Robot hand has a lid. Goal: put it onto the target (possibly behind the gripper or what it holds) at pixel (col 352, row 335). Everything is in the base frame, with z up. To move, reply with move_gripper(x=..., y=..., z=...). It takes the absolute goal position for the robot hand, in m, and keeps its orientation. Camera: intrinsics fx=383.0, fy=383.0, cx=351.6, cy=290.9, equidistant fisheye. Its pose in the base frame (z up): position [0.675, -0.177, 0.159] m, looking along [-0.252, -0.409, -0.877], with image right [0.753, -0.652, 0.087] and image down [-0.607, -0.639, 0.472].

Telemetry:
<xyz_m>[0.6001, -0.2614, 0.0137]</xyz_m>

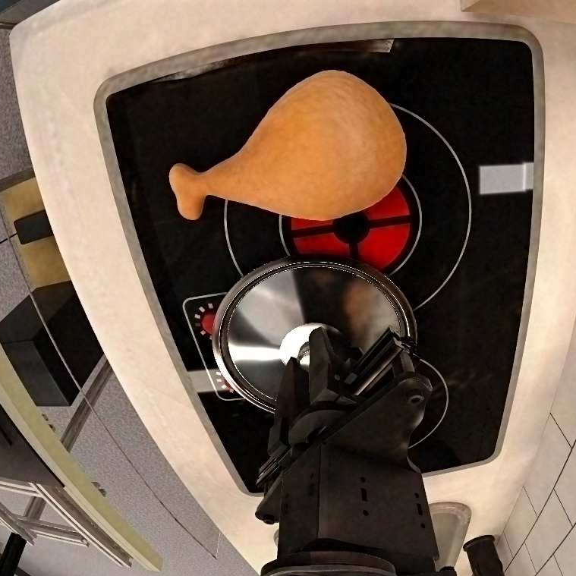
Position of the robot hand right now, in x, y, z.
[0.6001, -0.2614, 0.0137]
